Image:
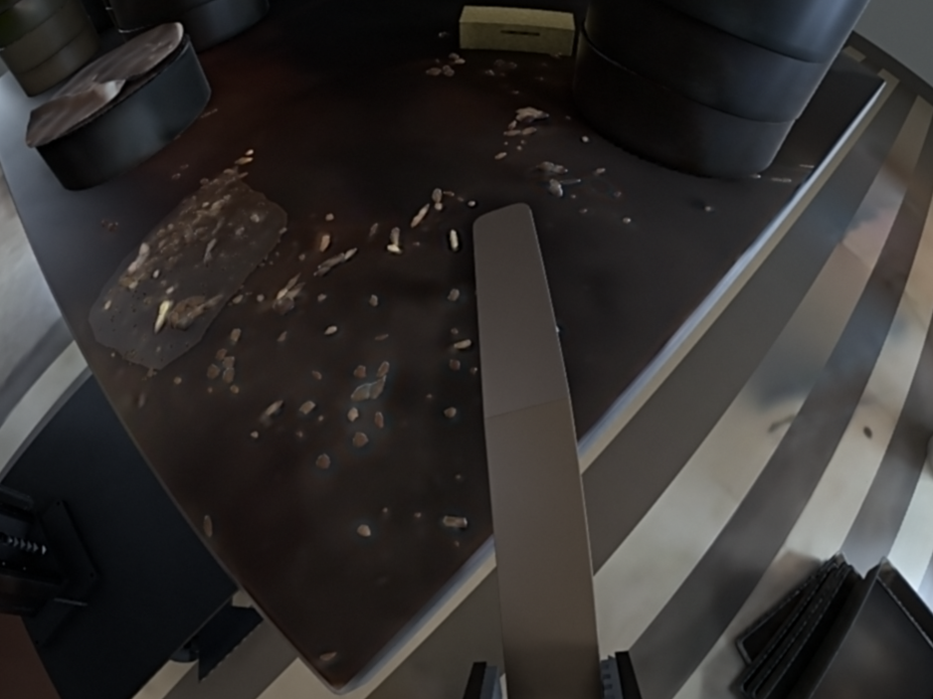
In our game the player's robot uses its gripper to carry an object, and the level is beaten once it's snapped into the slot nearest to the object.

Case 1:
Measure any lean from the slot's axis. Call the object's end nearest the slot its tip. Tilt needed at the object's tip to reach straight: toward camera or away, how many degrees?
Toward, 9°
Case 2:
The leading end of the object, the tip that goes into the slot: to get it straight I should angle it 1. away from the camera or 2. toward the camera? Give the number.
2
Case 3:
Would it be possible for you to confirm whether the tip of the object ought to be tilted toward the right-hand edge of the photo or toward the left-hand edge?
It ought to be tilted toward the right-hand edge.
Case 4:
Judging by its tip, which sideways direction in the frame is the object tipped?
Left
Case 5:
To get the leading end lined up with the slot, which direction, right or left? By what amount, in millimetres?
2.7 mm right
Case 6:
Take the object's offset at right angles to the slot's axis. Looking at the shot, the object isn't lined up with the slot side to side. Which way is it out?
Left
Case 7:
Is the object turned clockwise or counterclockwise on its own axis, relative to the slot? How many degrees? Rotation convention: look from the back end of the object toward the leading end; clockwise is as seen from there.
23° counterclockwise
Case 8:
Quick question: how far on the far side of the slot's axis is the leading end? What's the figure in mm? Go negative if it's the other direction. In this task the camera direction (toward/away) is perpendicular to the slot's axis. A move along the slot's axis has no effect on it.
-2.3
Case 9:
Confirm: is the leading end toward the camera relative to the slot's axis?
Yes
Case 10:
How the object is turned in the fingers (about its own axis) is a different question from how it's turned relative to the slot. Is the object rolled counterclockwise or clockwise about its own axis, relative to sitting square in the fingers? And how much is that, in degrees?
12° counterclockwise
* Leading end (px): [500, 209]
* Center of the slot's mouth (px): [520, 32]
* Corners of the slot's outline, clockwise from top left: [500, 30], [540, 32], [539, 36], [500, 33]
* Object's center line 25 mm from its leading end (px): [504, 240]
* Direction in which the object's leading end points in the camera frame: [-0.05, -0.90, 0.44]
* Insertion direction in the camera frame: [0.08, -0.95, 0.30]
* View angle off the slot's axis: 23°
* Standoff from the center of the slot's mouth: 226.3 mm
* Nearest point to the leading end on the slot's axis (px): [505, 213]
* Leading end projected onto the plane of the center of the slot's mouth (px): [517, 30]
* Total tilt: 12°
